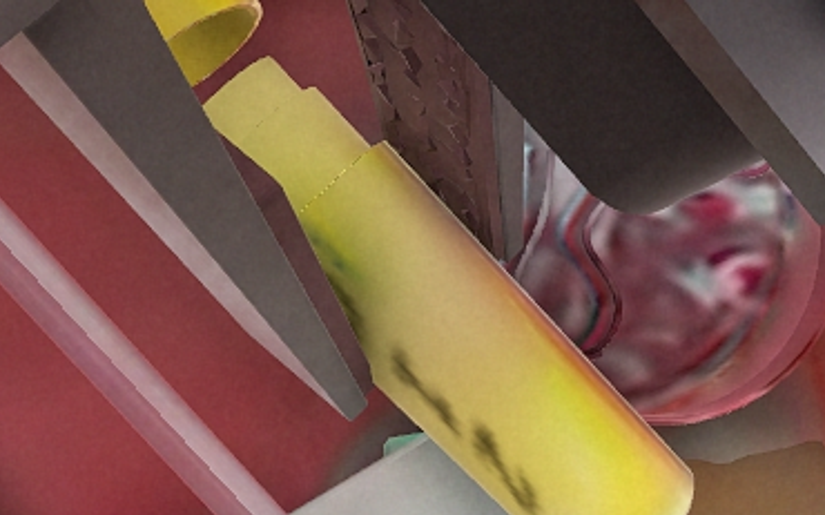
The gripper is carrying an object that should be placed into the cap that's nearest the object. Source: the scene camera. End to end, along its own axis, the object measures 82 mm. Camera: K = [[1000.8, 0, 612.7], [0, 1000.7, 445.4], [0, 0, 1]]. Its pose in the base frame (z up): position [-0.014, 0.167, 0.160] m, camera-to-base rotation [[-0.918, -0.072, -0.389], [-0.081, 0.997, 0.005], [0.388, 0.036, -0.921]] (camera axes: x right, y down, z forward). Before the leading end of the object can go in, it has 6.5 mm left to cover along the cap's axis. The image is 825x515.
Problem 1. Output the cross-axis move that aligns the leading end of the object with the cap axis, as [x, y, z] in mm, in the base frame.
[0.4, 0.4, -0.2]
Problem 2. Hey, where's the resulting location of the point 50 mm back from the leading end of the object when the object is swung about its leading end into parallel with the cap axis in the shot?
(466, 410)
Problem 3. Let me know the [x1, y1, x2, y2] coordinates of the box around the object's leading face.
[171, 56, 271, 150]
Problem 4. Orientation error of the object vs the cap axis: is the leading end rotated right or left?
left
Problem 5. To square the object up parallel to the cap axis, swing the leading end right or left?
right
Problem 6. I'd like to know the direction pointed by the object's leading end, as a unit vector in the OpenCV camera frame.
[-0.65, -0.69, -0.32]
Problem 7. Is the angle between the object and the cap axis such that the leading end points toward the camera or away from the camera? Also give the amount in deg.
toward, 4 degrees
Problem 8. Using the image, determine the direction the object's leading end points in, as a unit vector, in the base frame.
[0.77, -0.63, 0.02]
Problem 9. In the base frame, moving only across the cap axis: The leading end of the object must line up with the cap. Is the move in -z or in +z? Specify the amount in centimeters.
0.0 cm
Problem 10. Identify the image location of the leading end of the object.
(222, 103)
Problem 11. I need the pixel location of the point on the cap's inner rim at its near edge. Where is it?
(165, 41)
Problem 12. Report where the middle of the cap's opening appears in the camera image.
(183, 62)
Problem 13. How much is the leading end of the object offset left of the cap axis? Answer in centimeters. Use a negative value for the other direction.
-0.1
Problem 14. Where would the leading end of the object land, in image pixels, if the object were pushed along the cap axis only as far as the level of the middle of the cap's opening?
(187, 59)
